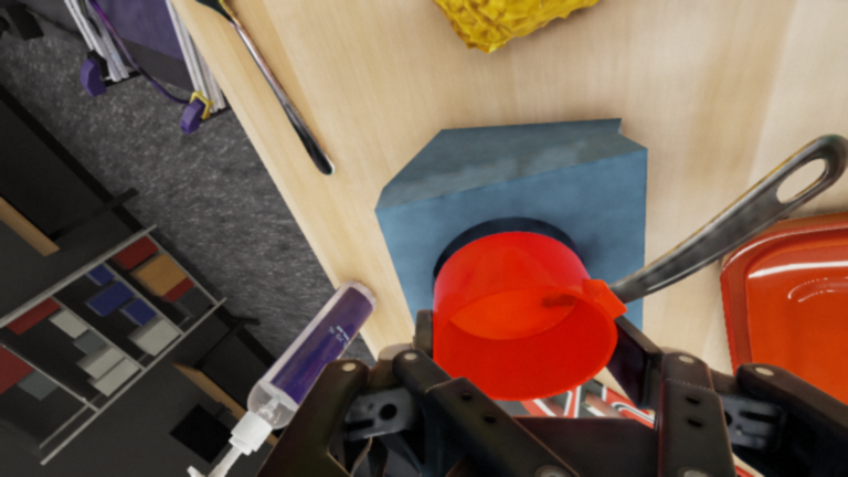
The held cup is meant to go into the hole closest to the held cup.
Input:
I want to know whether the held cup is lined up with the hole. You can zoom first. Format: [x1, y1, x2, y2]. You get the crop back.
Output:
[370, 110, 690, 430]
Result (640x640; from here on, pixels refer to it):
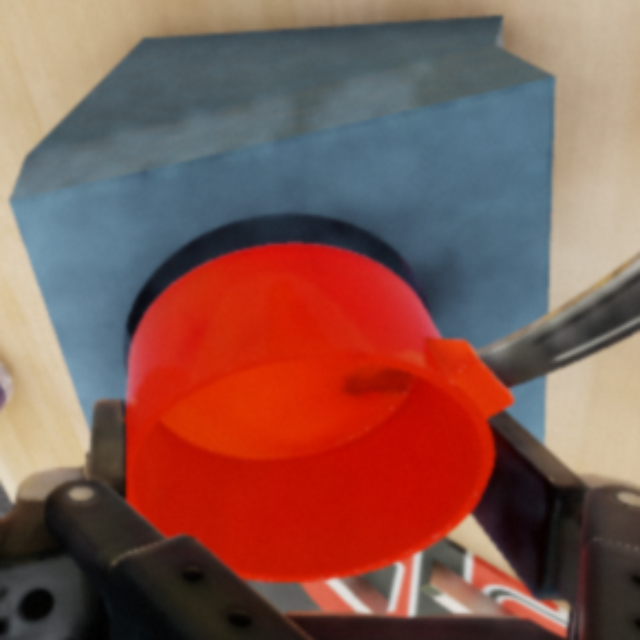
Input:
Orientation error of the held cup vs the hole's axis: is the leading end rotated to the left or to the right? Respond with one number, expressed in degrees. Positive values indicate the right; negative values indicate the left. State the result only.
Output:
3
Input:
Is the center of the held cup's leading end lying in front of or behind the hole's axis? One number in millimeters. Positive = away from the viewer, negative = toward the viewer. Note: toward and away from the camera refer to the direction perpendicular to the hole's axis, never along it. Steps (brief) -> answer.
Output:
Leading end at (276, 360), hole at (274, 351)
Gap along the axis ≈ 4.6 mm
Pushed straight in, it lands at (272, 348)
Its miss has a component of 3.2 px toward the viewer
Scale that way ≈ 3.3 px/mm
Offset = 3.2 / 3.3 = 1.0 mm
Final answer: -1.0
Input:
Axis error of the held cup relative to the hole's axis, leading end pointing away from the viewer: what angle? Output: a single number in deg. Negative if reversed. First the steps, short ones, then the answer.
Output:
Leading end at (276, 360)
30 mm back along its center line: (297, 462)
If it were straight, that would be at (300, 448)
The difference has a component of 13.4 px away from the viewer
At about 3.63 px/mm, that's 13.4 / 3.63 = 3.7 mm
Its back end leans asin(3.7 / 30) = 7° that way, so its leading end points toward the viewer
Final answer: -7
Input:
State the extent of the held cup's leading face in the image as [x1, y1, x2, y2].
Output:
[130, 239, 428, 455]
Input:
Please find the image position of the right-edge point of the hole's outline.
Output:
(430, 313)
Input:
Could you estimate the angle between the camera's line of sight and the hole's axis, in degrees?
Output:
37
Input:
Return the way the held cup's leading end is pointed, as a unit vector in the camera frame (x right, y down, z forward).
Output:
[0.04, -0.59, 0.81]
